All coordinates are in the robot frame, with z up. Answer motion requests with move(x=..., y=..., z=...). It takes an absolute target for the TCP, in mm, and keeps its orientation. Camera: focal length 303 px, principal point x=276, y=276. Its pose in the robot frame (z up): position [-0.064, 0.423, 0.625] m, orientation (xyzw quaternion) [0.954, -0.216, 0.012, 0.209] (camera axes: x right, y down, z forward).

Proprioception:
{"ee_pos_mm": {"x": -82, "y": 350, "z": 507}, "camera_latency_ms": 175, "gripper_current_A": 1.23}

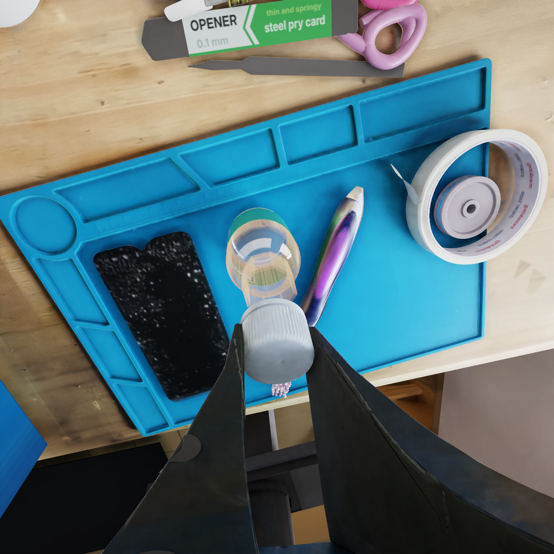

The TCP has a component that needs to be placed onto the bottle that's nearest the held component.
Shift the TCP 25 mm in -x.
move(x=-107, y=350, z=507)
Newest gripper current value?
1.23 A
